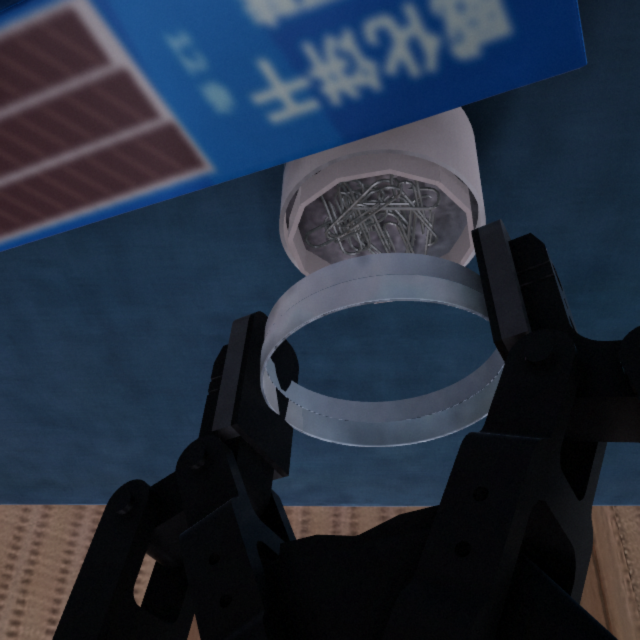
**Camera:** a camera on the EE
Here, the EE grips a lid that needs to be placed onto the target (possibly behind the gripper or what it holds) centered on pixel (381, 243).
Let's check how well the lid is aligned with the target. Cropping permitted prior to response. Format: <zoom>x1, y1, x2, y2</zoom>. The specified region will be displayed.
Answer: <zoom>190, 80, 580, 470</zoom>
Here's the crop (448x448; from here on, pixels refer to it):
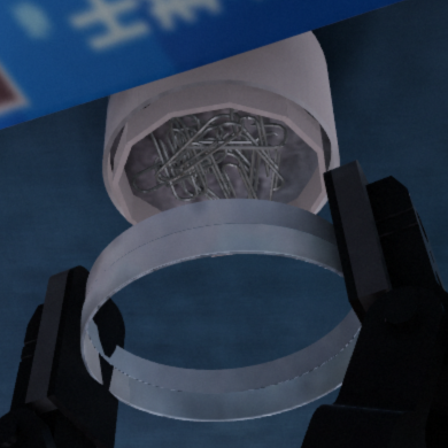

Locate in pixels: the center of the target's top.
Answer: (220,187)

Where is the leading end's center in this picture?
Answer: (223,294)

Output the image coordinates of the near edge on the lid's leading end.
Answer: (220,198)

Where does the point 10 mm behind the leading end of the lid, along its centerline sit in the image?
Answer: (227,334)

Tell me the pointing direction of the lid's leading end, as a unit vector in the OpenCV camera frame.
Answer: [-0.03, -0.77, 0.63]

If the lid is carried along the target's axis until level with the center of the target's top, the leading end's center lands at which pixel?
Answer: (220,178)

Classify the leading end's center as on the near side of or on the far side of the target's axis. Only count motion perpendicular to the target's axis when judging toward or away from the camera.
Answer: Near side

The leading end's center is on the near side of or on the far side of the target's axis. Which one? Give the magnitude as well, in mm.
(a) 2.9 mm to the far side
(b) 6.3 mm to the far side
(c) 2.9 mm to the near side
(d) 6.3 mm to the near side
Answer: c

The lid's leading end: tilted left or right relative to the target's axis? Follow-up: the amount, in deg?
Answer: Left, 4°

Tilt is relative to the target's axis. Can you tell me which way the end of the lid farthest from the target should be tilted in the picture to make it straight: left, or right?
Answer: Left

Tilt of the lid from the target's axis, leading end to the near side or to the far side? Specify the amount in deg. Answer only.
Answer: 0°
